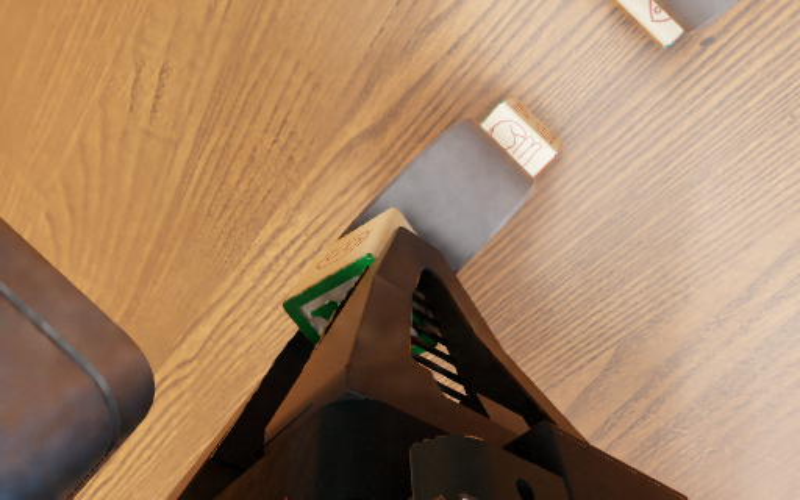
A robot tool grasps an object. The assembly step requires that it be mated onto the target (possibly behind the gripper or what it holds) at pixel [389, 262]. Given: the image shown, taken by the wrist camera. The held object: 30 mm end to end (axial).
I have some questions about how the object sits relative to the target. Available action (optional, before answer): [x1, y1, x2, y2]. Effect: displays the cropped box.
[300, 180, 490, 370]
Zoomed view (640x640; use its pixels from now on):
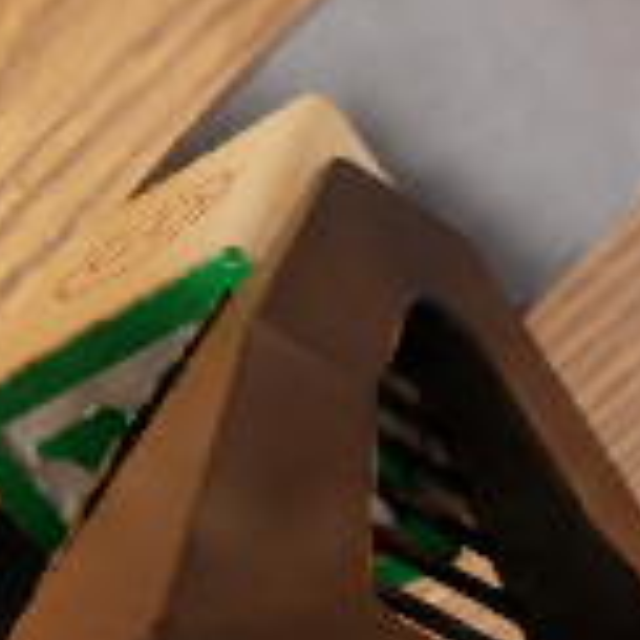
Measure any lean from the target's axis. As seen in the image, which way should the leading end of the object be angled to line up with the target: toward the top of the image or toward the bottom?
bottom
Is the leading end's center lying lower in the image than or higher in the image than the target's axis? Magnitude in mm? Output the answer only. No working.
0.6 mm lower
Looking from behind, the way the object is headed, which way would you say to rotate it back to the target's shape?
Counterclockwise.
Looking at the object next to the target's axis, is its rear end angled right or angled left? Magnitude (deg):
8° right
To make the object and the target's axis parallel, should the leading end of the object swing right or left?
Right
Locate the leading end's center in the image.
(285, 298)
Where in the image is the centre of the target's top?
(299, 278)
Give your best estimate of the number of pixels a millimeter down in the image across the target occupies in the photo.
10.5
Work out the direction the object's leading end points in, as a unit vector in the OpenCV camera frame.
[0.19, -0.44, 0.88]
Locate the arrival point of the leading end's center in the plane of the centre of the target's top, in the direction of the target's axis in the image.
(300, 284)
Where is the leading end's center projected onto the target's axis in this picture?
(284, 292)
